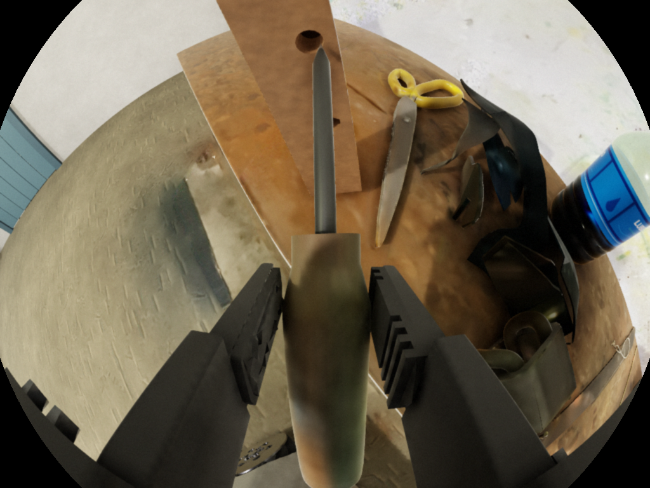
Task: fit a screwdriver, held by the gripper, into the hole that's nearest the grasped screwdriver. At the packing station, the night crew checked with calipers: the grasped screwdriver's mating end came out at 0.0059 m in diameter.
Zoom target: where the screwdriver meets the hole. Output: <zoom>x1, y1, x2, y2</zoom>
<zoom>280, 30, 380, 130</zoom>
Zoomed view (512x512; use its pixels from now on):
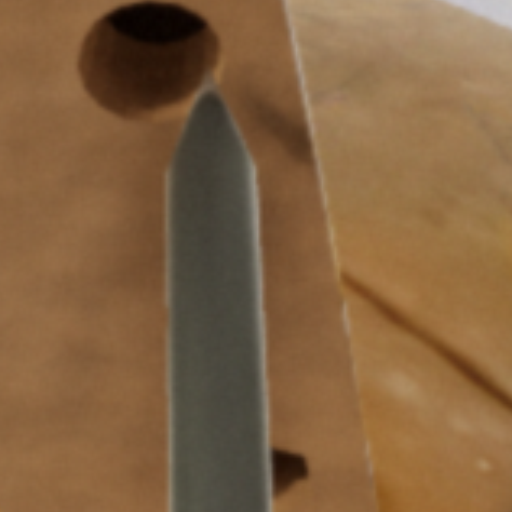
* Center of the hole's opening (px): [150, 62]
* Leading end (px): [207, 65]
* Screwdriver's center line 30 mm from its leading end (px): [219, 373]
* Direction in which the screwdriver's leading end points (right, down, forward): [-0.03, -1.00, 0.00]
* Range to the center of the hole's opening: 9.9 cm
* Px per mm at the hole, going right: 13.8

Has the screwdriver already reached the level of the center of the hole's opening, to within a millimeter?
Yes
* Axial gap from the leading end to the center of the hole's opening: 0 mm
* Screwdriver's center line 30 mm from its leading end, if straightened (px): [207, 240]
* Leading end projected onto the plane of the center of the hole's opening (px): [207, 64]

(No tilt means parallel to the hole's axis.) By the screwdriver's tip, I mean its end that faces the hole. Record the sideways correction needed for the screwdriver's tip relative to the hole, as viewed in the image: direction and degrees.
Right, 3°

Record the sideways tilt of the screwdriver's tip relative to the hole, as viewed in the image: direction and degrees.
Left, 3°

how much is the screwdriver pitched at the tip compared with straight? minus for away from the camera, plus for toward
+21°
